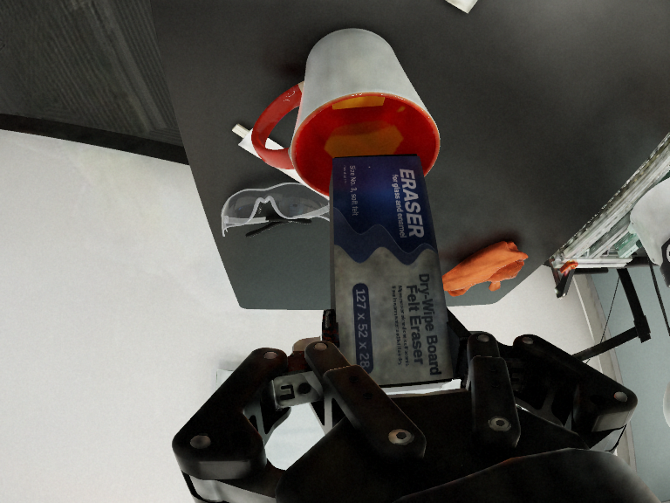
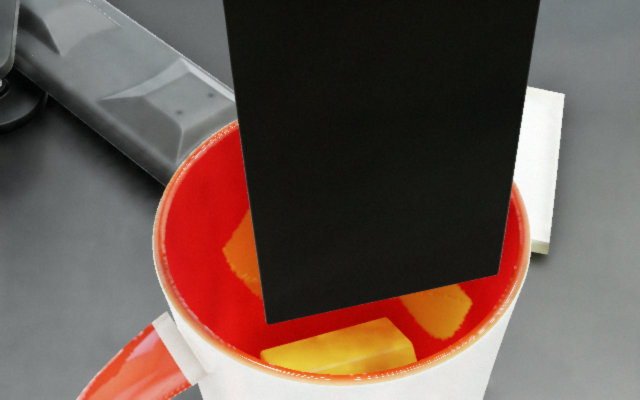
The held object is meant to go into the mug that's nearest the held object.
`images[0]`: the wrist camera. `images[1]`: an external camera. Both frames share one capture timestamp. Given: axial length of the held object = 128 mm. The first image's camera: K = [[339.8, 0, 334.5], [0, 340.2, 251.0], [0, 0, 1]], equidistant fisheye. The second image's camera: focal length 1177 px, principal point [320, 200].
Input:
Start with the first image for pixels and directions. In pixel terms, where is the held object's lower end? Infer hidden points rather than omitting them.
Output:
[371, 170]
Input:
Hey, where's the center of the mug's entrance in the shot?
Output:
[366, 155]
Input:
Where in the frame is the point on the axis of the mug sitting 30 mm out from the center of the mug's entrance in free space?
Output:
[372, 193]
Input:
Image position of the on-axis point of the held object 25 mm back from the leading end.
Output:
[376, 202]
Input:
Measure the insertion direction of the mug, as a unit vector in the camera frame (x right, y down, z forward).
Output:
[-0.05, -0.86, 0.51]
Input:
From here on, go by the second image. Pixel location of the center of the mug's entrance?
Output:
[341, 223]
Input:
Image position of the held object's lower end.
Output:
[367, 251]
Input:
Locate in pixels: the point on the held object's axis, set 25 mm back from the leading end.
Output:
[370, 181]
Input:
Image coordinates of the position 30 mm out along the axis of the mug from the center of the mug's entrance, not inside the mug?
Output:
[340, 134]
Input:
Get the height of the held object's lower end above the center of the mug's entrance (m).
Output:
0.0018
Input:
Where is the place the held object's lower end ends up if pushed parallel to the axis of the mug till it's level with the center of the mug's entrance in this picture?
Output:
[367, 256]
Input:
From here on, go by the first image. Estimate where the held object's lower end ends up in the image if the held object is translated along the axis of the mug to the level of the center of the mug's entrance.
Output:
[371, 168]
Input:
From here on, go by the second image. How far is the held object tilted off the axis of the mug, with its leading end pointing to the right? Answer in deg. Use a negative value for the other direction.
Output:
-1
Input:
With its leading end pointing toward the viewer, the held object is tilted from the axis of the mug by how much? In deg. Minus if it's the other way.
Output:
-2
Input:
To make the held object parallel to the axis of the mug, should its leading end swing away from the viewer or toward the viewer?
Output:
toward
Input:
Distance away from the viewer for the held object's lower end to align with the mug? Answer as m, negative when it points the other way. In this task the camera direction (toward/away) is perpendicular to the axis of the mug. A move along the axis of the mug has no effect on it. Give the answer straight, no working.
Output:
0.0101
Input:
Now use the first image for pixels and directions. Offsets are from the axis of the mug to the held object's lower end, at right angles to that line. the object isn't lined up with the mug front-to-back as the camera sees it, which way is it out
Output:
back, away from the camera
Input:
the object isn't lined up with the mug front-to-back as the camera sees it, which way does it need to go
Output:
forward, toward the camera
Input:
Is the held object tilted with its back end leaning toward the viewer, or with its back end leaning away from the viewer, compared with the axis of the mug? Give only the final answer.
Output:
away
